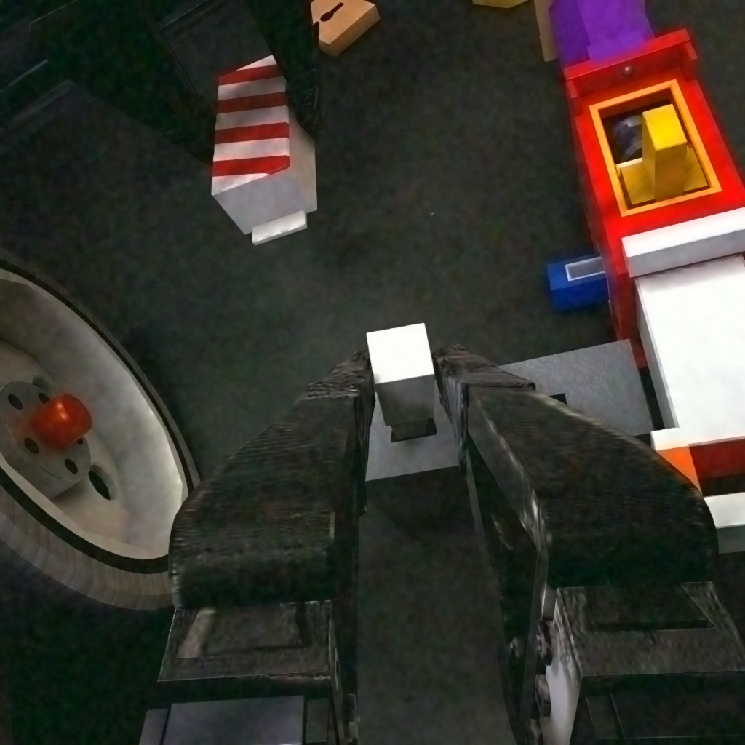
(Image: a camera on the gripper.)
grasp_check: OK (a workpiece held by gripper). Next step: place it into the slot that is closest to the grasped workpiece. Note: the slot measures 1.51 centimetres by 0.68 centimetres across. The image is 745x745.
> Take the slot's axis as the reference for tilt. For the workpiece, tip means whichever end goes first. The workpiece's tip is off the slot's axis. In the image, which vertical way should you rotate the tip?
Down
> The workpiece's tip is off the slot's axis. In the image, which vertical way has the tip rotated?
Up
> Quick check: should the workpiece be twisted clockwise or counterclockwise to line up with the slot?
clockwise
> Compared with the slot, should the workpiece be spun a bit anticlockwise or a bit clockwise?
clockwise
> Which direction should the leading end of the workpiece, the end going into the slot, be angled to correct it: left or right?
right
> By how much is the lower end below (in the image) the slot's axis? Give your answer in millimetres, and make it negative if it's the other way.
2.6
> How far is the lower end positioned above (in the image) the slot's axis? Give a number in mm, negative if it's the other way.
-2.6
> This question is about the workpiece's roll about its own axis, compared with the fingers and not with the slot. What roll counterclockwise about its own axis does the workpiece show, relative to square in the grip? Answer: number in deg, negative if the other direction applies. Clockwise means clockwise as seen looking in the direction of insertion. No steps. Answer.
6.4
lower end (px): [409, 431]
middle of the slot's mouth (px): [413, 429]
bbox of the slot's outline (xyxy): [390, 416, 436, 442]
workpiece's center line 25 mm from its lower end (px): [406, 407]
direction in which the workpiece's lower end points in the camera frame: [0.09, 0.33, 0.94]
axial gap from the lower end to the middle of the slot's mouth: 4.1 mm
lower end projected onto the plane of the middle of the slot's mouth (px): [414, 436]
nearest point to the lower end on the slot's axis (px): [408, 423]
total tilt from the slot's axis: 19.1 deg
